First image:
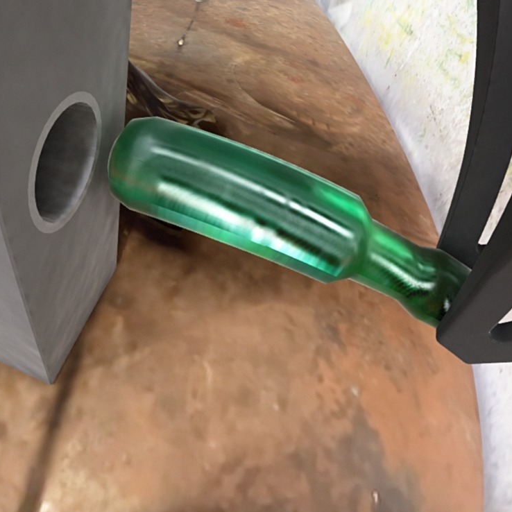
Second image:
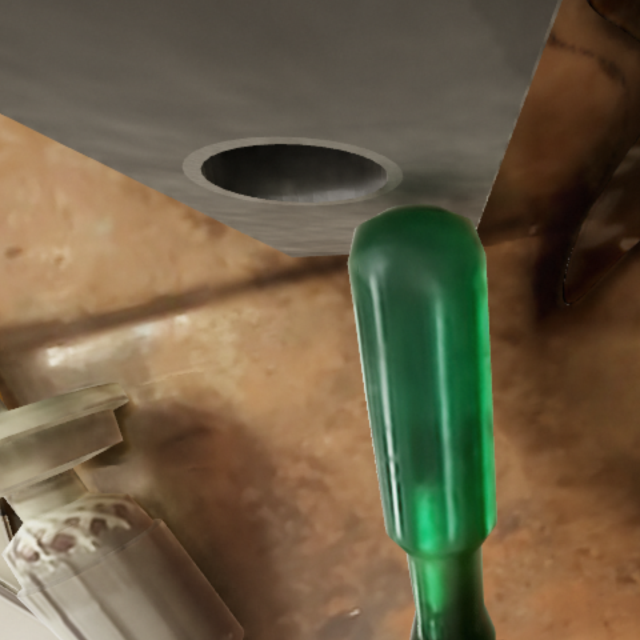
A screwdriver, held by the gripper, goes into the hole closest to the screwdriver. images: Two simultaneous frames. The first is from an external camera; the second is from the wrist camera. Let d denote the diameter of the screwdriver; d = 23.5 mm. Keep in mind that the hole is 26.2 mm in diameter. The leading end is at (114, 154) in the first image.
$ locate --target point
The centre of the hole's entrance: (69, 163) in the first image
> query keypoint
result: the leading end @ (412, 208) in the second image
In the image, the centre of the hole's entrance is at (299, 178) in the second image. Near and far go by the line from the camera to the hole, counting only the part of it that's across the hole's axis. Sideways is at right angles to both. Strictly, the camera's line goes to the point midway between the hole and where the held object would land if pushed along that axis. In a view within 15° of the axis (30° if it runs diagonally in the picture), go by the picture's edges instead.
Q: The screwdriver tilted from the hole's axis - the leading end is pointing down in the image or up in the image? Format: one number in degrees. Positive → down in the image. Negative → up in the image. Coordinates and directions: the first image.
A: 0
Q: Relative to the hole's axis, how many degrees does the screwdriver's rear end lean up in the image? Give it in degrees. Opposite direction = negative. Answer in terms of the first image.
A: 0
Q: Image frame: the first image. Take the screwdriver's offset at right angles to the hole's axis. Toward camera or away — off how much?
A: 17 mm away from the camera.
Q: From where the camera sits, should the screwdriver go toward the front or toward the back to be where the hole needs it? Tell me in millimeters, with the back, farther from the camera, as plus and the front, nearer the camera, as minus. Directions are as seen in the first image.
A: -17 mm
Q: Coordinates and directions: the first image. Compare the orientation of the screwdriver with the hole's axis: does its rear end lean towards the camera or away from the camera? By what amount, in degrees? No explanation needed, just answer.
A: 1° away
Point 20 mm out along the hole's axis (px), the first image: (162, 190)
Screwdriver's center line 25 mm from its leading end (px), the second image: (426, 361)
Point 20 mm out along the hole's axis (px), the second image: (318, 319)
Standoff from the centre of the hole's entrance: 3 mm
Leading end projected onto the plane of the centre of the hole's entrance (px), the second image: (411, 187)
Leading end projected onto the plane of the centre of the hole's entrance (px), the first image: (102, 151)
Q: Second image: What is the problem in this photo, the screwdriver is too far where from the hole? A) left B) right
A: B
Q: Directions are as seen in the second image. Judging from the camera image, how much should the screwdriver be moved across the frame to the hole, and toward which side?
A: 17 mm toward the left
